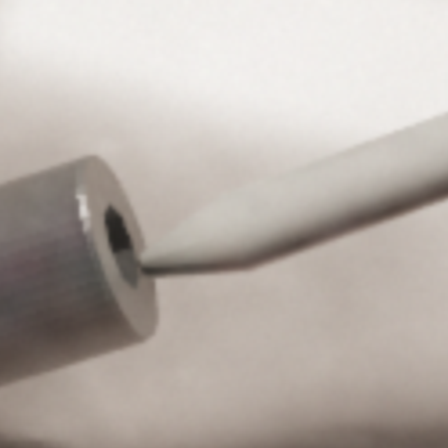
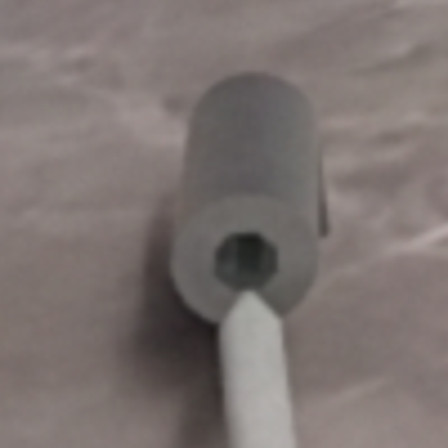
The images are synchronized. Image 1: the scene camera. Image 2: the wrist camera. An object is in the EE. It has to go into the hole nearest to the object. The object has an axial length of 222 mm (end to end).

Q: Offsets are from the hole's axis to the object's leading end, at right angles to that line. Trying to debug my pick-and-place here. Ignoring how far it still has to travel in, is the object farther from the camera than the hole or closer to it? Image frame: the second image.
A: Farther

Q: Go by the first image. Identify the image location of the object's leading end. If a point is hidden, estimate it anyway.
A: (141, 267)

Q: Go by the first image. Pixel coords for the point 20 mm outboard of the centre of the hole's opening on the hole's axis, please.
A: (362, 169)

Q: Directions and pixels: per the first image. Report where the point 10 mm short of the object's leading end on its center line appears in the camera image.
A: (259, 224)

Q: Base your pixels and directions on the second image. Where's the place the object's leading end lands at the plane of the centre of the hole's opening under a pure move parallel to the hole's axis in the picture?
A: (247, 298)

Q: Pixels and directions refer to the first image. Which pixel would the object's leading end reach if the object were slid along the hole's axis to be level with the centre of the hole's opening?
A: (140, 267)

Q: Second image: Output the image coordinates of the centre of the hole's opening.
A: (245, 261)

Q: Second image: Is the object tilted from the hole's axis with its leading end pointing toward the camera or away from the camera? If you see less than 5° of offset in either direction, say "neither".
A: neither

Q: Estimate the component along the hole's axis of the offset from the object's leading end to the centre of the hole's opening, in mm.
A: 0.1

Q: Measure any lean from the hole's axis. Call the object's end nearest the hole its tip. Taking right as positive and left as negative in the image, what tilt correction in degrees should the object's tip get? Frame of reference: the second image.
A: 3.5°

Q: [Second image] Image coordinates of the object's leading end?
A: (247, 299)

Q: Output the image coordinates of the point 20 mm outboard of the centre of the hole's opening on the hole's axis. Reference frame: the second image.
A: (241, 350)

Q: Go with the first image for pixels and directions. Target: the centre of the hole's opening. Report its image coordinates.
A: (121, 246)
